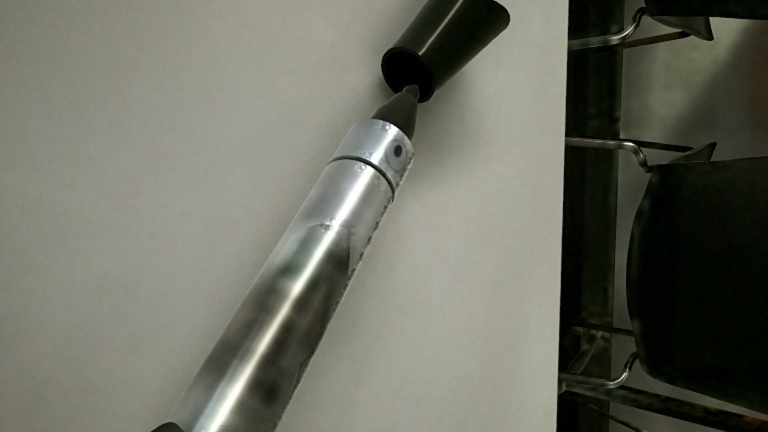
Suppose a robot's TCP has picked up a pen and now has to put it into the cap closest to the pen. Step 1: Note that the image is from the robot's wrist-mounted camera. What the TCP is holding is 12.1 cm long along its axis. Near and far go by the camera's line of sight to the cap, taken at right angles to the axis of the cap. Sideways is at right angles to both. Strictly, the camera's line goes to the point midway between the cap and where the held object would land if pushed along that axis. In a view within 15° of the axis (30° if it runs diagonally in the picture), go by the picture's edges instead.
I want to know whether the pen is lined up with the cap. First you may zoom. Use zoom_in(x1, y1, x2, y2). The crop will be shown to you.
zoom_in(310, 0, 490, 180)
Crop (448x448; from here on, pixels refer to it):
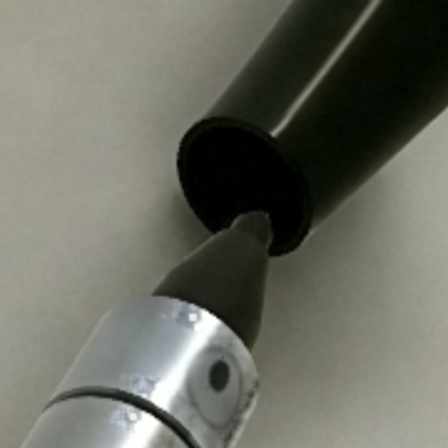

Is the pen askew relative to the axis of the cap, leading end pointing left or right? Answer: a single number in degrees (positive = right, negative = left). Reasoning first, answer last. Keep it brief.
Leading end at [262, 214]
30 mm back along its center line: [149, 413]
If it were straight, that would be at [84, 397]
The difference has a component of 56.6 px right
At about 11.64 px/mm, that's 56.6 / 11.64 = 4.9 mm
Its tail end leans asin(4.9 / 30) = 9° that way, so its leading end points left
=> -9

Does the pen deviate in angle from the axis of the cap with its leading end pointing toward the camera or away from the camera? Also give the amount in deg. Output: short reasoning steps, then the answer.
Leading end at [262, 214]
30 mm back along its center line: [149, 413]
If it were straight, that would be at [84, 397]
The difference has a component of 28.1 px toward the camera
At about 6.64 px/mm, that's 28.1 / 6.64 = 4.2 mm
Its tail end leans asin(4.2 / 30) = 8° that way, so its leading end points away from the camera
=> 8° away
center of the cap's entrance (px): [243, 188]
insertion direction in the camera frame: [0.54, -0.64, 0.54]
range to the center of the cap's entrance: 15.9 cm
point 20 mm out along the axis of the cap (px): [128, 303]
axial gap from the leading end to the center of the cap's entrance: 1.2 mm
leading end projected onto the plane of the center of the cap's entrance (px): [268, 208]
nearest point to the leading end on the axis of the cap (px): [237, 195]
